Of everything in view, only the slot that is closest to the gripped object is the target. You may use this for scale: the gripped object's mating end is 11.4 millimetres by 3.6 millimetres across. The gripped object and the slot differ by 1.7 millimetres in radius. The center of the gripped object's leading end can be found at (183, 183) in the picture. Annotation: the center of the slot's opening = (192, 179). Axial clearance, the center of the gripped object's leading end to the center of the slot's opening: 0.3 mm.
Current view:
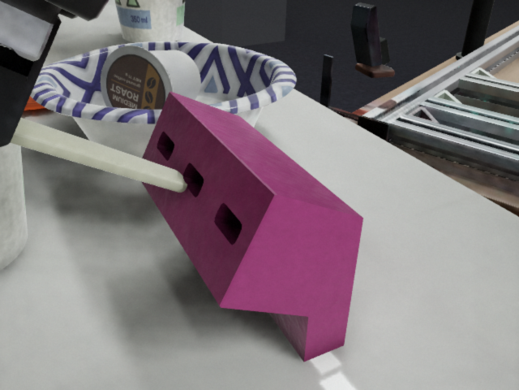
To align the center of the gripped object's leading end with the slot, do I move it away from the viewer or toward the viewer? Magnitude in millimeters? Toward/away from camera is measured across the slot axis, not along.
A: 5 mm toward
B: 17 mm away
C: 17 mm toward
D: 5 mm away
A
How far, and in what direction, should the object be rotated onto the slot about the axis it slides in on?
5.0 degrees counterclockwise
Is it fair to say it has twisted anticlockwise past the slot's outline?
No
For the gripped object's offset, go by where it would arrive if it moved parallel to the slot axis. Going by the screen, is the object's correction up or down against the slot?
The correction is up on the screen.
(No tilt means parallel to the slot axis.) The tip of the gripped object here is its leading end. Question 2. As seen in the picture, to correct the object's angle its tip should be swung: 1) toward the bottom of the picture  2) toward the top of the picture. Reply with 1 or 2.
2
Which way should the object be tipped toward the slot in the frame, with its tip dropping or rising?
rising
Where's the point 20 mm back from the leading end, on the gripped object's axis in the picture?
(128, 165)
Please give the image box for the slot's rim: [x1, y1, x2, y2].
[180, 160, 205, 199]
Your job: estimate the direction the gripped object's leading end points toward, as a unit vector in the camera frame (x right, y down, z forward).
[0.79, 0.26, 0.55]
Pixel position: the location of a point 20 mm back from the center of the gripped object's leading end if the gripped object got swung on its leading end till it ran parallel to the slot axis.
(127, 169)
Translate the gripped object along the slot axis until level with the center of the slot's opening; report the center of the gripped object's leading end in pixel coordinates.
(184, 183)
